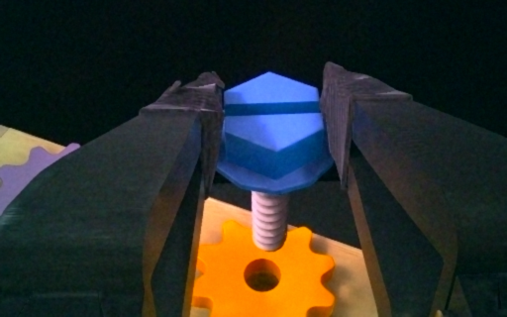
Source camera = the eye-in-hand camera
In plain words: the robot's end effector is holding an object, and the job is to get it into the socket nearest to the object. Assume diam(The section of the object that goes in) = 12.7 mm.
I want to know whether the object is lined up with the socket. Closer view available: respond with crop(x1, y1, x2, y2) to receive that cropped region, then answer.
crop(150, 77, 390, 317)
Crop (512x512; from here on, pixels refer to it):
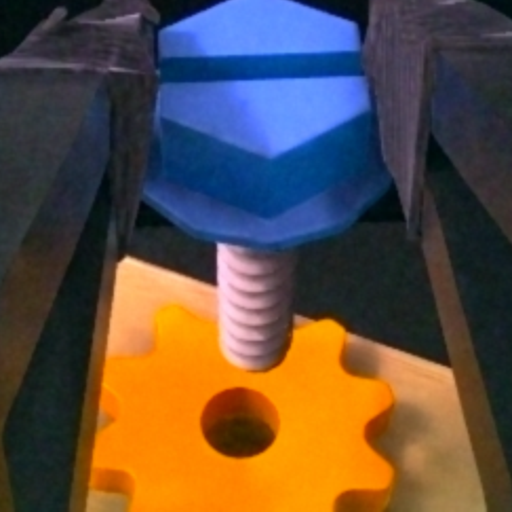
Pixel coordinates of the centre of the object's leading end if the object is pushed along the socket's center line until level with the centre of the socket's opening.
[250, 439]
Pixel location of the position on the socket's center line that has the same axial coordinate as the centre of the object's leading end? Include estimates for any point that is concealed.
[243, 322]
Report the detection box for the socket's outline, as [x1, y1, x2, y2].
[201, 387, 279, 457]
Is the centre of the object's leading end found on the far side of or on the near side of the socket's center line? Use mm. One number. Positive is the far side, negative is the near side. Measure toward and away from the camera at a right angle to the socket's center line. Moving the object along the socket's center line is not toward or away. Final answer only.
-3.3
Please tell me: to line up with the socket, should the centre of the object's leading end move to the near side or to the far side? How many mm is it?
far side, 3.3 mm
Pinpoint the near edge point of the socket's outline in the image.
[238, 457]
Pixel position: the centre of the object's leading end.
[255, 341]
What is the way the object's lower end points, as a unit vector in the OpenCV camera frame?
[0.01, 0.64, 0.77]
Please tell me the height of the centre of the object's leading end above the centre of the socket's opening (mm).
30.5 mm
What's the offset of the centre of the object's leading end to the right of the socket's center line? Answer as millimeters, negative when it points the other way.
1.9
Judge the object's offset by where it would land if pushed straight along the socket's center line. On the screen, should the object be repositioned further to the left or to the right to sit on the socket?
It should be repositioned further to the left.
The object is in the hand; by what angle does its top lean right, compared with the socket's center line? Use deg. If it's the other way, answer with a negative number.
-0.7
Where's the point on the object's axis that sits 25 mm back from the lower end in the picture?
[258, 242]
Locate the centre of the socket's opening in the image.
[240, 421]
